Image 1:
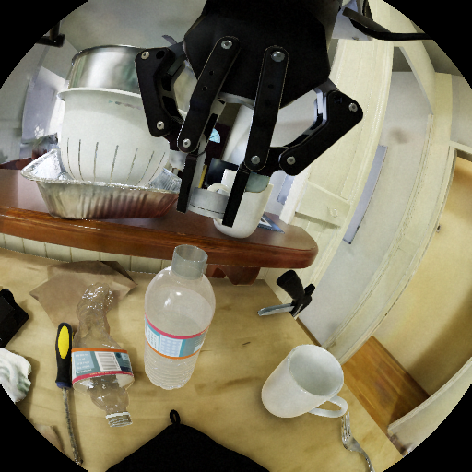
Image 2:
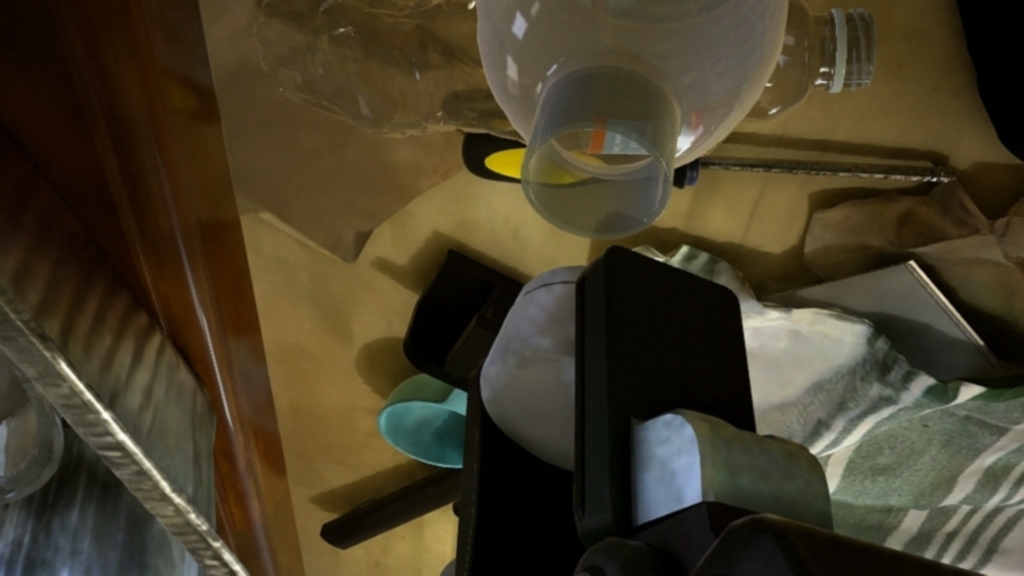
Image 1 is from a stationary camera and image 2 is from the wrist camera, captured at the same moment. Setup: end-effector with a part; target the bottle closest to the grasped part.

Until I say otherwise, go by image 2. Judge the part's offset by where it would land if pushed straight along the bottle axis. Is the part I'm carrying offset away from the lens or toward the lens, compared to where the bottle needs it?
It's offset toward the lens.

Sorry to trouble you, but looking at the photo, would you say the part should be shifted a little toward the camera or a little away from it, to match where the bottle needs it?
away

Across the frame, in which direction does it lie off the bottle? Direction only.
right

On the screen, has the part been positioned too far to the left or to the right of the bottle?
It has been positioned too far to the right.

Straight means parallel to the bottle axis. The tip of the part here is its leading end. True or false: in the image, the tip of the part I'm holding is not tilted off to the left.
True

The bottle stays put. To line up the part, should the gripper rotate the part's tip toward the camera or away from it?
Rotate the tip 3° toward the camera.

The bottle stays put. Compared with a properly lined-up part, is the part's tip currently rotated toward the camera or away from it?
The tip is rotated 3° away from the camera.
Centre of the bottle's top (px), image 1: [191, 252]
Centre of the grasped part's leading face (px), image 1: [206, 214]
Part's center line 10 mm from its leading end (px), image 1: [210, 199]
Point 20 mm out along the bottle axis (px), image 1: [197, 228]
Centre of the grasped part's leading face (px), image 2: [600, 335]
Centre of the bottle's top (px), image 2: [594, 185]
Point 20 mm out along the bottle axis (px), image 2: [576, 270]
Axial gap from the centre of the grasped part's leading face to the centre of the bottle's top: 33.4 mm
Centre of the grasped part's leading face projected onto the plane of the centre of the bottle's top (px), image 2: [627, 182]
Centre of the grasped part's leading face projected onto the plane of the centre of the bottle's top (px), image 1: [195, 256]

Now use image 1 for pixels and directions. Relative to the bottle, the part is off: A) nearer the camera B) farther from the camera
A

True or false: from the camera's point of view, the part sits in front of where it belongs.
True
